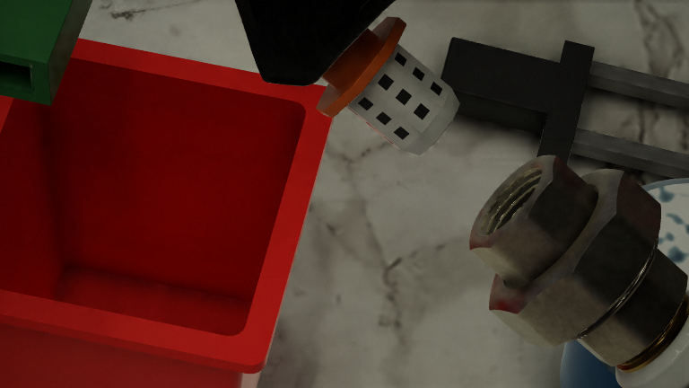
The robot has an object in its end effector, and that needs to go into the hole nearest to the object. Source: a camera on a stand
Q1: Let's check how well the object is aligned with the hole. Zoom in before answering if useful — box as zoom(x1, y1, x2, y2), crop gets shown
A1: zoom(280, 0, 640, 360)
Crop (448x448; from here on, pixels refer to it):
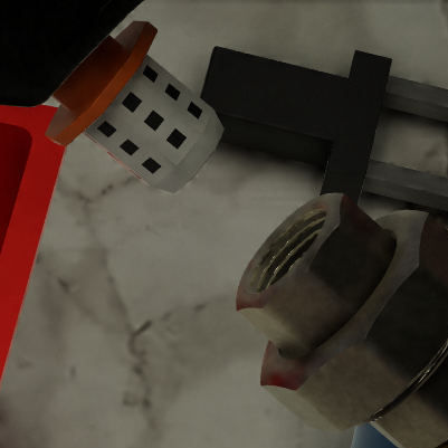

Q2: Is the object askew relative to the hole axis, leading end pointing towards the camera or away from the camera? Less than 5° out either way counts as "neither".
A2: neither

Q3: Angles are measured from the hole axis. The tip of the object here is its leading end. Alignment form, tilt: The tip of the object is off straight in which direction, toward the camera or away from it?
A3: The tip is off straight by 2° toward the camera.

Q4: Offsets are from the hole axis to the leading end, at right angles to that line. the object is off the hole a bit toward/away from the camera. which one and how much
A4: away, 1 mm

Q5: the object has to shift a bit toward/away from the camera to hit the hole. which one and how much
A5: toward, 1 mm
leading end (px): [196, 160]
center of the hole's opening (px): [285, 248]
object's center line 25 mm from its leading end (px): [86, 70]
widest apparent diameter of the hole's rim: 108 px
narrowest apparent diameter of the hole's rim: 33 px
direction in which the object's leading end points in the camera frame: [0.76, 0.61, 0.21]

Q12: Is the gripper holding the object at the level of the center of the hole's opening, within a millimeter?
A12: no
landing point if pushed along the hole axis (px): [288, 242]
